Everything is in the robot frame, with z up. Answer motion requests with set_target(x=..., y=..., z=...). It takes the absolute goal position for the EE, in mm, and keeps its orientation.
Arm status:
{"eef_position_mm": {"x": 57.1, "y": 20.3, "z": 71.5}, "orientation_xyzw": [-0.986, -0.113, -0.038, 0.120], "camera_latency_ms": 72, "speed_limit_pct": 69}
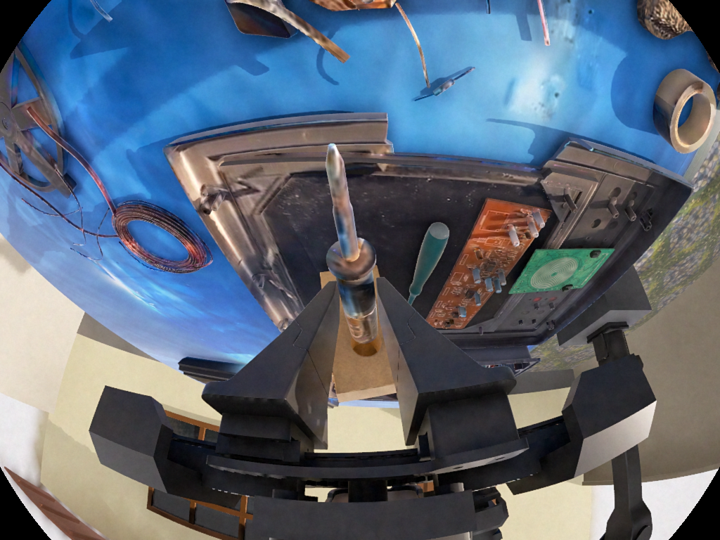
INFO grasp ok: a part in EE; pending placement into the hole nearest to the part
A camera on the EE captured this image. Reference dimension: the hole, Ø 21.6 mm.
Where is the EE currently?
{"x": 57.1, "y": 20.3, "z": 71.5}
